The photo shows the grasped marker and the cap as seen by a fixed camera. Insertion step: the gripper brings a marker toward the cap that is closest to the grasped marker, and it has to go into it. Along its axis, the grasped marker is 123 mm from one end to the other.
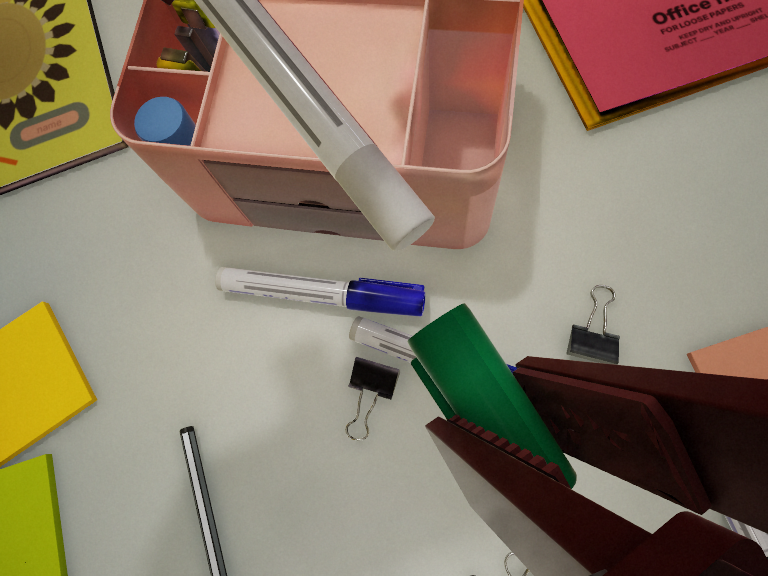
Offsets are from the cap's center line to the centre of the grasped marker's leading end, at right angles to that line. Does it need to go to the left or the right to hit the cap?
left
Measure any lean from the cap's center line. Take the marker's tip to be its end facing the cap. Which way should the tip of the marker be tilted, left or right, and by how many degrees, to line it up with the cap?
Left, 4.1 degrees
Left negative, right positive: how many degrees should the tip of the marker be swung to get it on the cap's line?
-4.1°
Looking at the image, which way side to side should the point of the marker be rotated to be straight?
Left
